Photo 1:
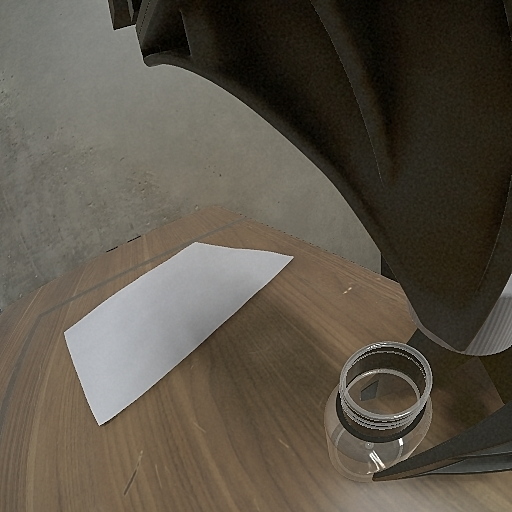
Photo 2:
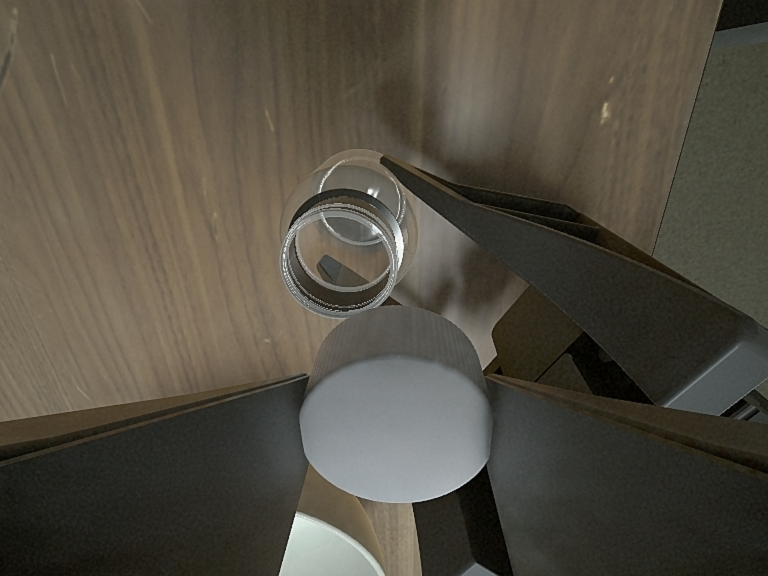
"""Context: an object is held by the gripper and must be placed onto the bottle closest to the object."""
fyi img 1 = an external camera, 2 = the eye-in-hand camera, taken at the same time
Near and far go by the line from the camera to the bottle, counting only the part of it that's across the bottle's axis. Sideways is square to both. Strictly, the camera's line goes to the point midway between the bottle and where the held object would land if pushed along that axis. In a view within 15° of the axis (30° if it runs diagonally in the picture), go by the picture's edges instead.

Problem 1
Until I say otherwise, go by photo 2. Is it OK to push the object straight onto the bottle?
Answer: No. Move the object 19.0 mm left and 11.7 mm to the near side. Then push it straight on.
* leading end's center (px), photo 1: (470, 302)
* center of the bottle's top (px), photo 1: (387, 376)
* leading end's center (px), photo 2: (400, 378)
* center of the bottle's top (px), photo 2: (338, 268)
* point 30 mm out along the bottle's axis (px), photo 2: (319, 324)
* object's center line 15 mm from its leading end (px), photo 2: (400, 428)
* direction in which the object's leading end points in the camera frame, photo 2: [0.03, -0.44, 0.90]
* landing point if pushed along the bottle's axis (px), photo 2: (399, 314)
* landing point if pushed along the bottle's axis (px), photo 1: (446, 366)
